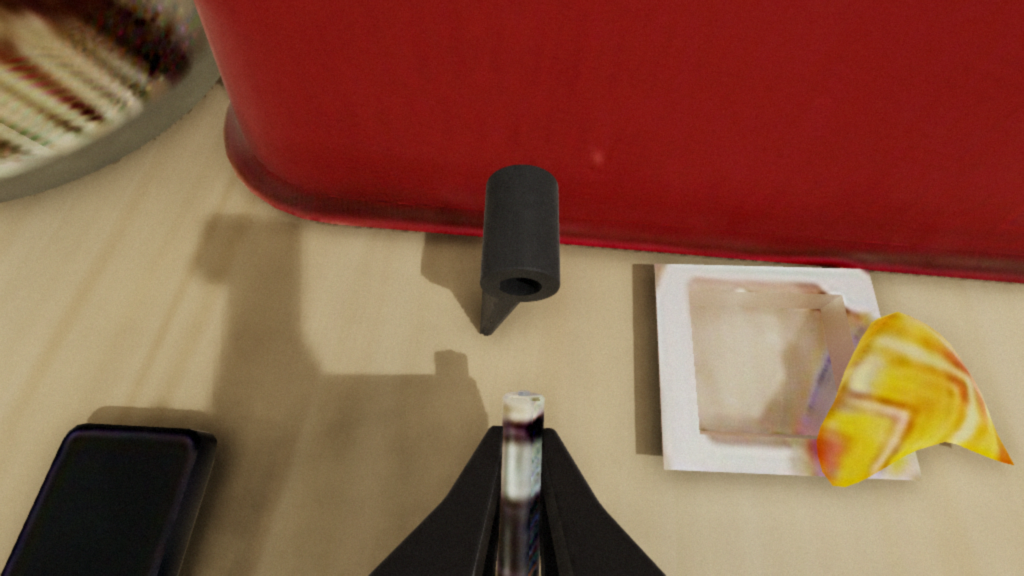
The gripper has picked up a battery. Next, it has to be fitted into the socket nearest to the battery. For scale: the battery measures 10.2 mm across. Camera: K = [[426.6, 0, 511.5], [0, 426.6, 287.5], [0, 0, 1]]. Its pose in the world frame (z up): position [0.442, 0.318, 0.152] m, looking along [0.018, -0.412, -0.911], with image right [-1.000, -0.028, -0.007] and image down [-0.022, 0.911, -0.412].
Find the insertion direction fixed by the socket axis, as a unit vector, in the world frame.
[0.00, -1.00, 0.00]
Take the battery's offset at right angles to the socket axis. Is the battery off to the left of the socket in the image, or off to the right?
It's off to the right.
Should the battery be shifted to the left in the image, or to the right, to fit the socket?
It should be shifted to the left.
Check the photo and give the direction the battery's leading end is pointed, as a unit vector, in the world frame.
[-0.01, -0.94, 0.34]
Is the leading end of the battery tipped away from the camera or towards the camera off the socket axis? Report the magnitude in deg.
towards, 20.2°
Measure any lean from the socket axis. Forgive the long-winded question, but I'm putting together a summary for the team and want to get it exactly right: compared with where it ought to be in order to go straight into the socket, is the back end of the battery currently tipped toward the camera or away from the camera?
Away
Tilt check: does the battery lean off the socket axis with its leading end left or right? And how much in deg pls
right, 0.8°
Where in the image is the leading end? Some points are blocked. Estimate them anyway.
(523, 391)
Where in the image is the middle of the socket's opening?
(520, 287)
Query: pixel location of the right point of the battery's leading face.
(544, 391)
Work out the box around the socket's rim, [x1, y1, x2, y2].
[498, 277, 541, 295]
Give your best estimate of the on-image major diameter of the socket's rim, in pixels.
43 px
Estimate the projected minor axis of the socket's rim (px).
18 px
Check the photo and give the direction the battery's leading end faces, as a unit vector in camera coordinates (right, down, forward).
[0.04, -1.00, 0.07]
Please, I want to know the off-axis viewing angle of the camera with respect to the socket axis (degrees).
65.5°
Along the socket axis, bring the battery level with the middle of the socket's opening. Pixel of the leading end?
(525, 286)
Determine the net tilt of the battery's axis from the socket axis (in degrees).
20.2°
